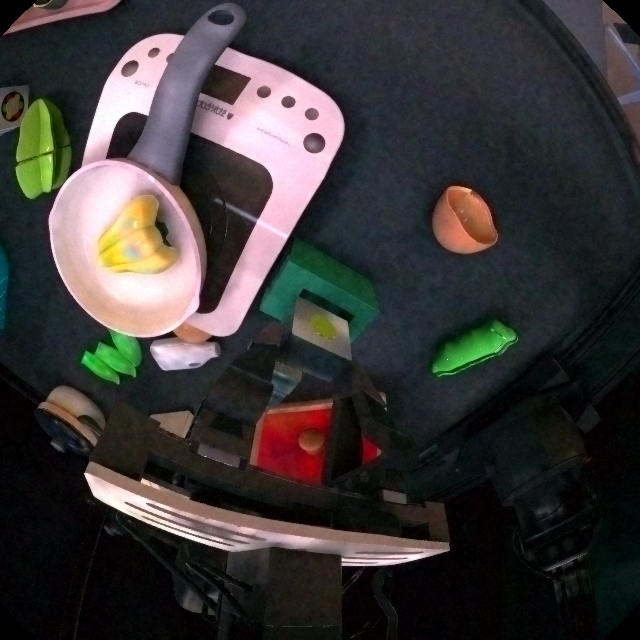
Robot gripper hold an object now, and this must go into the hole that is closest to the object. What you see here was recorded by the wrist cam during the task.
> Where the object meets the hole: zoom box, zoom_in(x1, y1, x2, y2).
zoom_in(230, 220, 390, 380)
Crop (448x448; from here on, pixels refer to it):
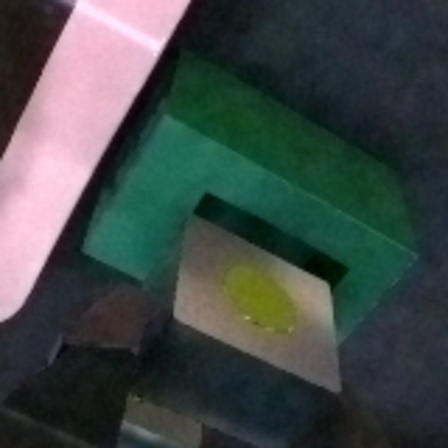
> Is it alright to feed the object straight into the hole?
No. Move the object 4.0 mm to the right and 2.6 mm toward the viewer. Then guide it straight in.
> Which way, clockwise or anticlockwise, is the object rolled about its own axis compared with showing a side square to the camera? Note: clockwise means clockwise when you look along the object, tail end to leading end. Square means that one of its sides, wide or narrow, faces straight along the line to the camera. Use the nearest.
clockwise
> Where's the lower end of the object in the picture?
(236, 281)
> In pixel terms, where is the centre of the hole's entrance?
(254, 265)
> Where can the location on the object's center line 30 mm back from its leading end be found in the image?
(232, 368)
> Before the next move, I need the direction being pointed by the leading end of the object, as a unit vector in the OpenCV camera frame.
[0.01, -0.59, 0.81]
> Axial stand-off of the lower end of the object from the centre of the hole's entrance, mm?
2.7 mm
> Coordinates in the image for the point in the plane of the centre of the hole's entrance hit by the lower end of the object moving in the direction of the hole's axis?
(237, 274)
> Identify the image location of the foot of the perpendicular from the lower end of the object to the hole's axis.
(254, 272)
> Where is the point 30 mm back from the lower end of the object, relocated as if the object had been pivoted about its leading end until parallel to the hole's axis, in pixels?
(232, 368)
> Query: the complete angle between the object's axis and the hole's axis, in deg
0°
